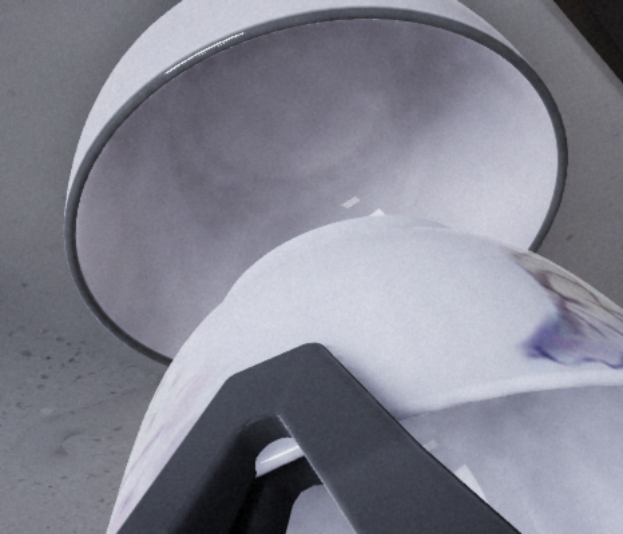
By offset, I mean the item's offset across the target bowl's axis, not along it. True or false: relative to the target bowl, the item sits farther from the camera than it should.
True
